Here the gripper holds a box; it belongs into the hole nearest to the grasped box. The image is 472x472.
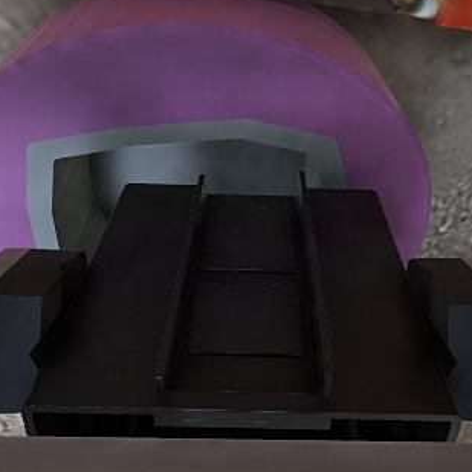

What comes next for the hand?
Swing the box's tail end 4° right and 7° away from the camera, pivoting on its leading end. Shift the box 16 mm left and 5 mm towards the camera. Then guide it straight in.

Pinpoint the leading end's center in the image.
[248, 280]

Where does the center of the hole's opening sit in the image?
[192, 241]

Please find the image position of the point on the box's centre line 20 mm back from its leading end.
[245, 360]

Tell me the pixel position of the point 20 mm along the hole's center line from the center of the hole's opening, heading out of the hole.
[184, 318]

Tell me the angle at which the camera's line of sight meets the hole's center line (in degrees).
54

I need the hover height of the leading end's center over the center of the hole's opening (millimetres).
8

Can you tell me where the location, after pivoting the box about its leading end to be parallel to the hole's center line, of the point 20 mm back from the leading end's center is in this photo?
[251, 367]

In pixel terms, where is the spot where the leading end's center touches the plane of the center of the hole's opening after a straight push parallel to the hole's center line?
[247, 251]
